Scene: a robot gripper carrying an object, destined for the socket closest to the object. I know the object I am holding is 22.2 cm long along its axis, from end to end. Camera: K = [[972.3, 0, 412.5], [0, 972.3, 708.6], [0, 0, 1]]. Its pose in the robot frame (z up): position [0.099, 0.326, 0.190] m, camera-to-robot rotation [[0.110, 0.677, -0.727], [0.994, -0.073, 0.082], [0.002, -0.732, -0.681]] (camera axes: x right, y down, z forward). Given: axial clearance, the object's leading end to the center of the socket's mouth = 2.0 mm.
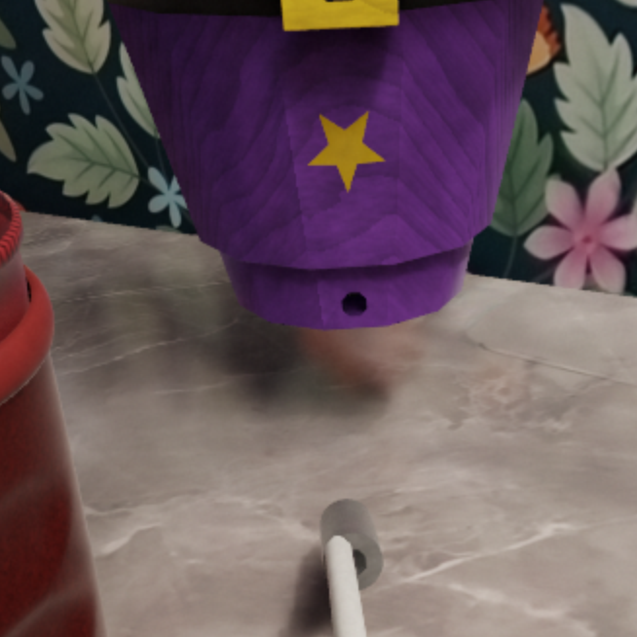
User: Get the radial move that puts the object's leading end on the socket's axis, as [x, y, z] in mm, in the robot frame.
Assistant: [2.1, 3.7, -6.5]
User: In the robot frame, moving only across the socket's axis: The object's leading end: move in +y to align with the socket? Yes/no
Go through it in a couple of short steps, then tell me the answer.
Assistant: Move right ≈ 3.1 mm, along [-0.03, 1.00, 0.08]
Move away from the camera ≈ 7.1 mm, along [0.30, 0.09, -0.95]
y: 3.1 × 1.0 + 7.1 × 0.09 = 3.7 mm
Answer: Yes
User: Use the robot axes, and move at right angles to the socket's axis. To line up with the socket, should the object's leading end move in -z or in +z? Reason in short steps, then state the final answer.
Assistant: Move right ≈ 3.1 mm, along [-0.03, 1.00, 0.08]
Move away from the camera ≈ 7.1 mm, along [0.30, 0.09, -0.95]
z: 3.1 × 0.08 + 7.1 × -0.95 = -6.5 mm
Answer: -z
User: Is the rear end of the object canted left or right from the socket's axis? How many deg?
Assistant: 0°
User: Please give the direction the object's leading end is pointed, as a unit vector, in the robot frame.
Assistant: [-0.97, 0.00, -0.25]
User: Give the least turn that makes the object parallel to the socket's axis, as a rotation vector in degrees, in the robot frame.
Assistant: [0, -3, 0]
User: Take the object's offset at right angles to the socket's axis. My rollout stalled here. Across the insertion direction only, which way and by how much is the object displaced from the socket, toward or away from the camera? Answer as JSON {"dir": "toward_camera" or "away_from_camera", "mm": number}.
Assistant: {"dir": "toward_camera", "mm": 7.1}
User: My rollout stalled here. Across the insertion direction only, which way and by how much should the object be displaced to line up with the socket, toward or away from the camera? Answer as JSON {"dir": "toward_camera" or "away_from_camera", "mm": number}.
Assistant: {"dir": "away_from_camera", "mm": 7.1}
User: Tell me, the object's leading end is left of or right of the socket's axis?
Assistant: Left
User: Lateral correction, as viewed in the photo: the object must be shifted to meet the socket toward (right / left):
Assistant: Right
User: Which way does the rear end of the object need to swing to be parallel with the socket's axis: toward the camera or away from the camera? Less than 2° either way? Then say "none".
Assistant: Toward
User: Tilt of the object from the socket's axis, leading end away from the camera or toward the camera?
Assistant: Toward
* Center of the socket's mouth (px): [353, 562]
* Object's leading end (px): [336, 539]
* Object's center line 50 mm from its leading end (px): [347, 618]
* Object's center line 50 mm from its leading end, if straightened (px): [345, 606]
